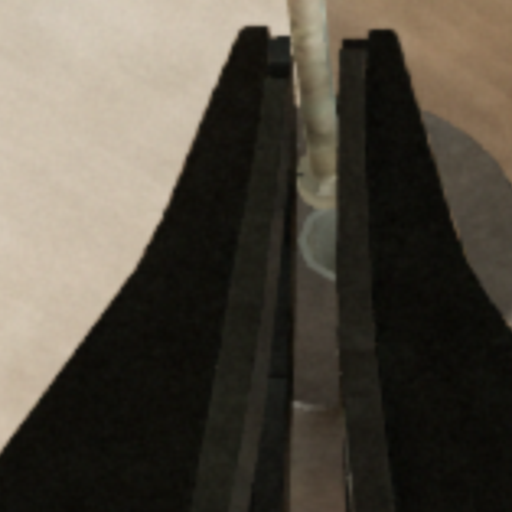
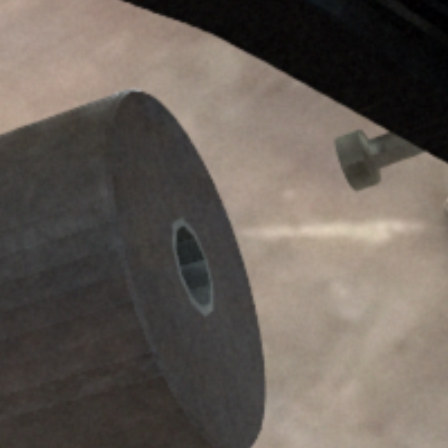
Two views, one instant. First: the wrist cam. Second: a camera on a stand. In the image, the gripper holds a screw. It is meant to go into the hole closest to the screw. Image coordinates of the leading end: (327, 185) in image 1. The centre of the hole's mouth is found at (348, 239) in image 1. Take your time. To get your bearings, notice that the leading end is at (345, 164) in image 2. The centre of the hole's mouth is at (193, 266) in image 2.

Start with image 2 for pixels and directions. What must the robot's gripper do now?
Tilt the screw's rear end 3° toward the bottom of the picture, pivoting on its leading end. Shift the screw 6 mm toward the bottom of the picture and 3 mm to the far side. Then push it straight in.
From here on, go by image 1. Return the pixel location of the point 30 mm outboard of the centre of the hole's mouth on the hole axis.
(339, 88)
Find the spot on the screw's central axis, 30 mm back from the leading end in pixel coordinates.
(307, 15)
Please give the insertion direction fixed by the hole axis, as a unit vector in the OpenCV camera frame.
[0.00, 0.70, 0.71]
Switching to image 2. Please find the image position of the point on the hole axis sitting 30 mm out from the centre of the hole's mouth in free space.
(446, 190)
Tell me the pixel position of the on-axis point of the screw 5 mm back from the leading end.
(388, 149)
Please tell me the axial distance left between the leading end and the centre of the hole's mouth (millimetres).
21 mm
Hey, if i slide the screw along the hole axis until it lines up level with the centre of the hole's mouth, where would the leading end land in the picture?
(170, 220)
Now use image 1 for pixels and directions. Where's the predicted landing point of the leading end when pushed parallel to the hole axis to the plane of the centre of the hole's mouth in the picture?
(335, 286)
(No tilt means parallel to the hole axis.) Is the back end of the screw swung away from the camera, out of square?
No
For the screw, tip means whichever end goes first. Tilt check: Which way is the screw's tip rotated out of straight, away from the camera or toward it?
The tip is rotated 2° away from the camera.
